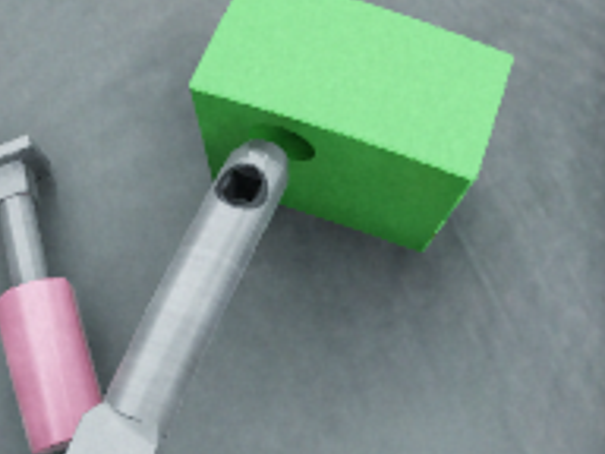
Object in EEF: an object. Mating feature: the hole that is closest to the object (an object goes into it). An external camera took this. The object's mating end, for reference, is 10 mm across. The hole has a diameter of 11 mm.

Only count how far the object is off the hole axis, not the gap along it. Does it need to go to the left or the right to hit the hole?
right
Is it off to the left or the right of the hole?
left
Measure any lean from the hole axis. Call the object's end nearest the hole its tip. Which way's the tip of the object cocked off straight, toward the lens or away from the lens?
Away
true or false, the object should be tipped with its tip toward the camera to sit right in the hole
true
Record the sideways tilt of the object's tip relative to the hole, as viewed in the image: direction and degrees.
Right, 5°
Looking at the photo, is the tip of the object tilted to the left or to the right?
To the right.
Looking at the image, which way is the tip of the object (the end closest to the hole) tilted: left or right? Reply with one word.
right
